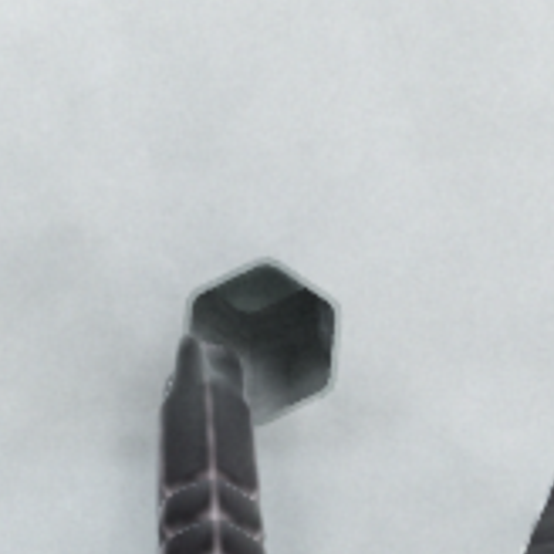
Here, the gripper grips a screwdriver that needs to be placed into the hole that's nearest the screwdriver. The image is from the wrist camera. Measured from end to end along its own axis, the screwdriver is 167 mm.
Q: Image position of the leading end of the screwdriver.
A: [199, 348]

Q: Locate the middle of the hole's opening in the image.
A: [261, 342]

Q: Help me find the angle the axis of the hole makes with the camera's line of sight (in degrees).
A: 17 deg

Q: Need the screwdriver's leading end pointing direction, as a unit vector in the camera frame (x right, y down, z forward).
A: [-0.03, -0.52, 0.86]

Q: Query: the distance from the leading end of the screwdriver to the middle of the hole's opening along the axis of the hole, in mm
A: 23 mm

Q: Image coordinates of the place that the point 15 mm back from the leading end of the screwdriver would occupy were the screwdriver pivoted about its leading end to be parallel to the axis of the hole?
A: [200, 425]

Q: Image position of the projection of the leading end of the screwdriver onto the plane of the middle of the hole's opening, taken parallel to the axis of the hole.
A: [199, 254]

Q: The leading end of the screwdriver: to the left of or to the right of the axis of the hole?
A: left

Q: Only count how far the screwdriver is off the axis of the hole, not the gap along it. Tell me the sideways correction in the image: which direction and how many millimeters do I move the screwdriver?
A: Right, 4 mm

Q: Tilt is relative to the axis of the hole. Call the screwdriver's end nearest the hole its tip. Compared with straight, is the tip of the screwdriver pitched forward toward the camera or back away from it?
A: The tip is pitched forward toward the camera.

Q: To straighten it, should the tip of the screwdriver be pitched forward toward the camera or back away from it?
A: The tip should be pitched back away from the camera.

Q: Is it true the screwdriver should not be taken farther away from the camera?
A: No

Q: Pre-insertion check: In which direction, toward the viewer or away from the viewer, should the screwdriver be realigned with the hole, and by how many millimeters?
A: Away from the viewer, 7 mm
